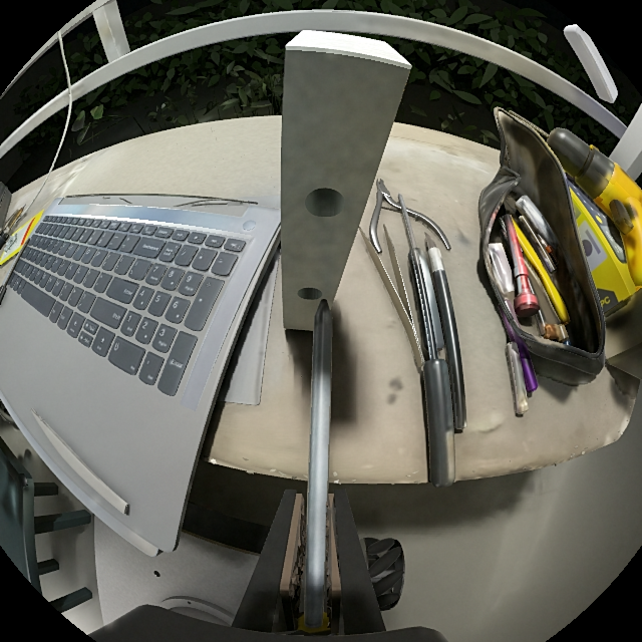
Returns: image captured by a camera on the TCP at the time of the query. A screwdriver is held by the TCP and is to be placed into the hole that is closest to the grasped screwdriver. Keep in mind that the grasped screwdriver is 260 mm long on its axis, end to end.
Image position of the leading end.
(323,298)

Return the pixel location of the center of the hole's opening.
(309,293)

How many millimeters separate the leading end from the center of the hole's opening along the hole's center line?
0.8 mm

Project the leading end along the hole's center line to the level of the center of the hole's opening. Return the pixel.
(323,297)

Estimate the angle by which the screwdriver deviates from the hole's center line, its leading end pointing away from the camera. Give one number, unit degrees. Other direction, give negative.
0

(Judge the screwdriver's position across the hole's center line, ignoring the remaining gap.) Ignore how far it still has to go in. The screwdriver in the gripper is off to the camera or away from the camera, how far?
Away from the camera, 2.2 mm.

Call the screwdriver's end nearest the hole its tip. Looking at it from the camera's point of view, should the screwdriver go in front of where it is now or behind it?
front

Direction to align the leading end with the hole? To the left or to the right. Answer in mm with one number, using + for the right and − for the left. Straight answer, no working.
-6.2

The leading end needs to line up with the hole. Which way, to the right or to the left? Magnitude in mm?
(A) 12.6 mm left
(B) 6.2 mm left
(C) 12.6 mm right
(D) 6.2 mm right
B

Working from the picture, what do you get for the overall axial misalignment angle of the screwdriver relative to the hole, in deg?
1°
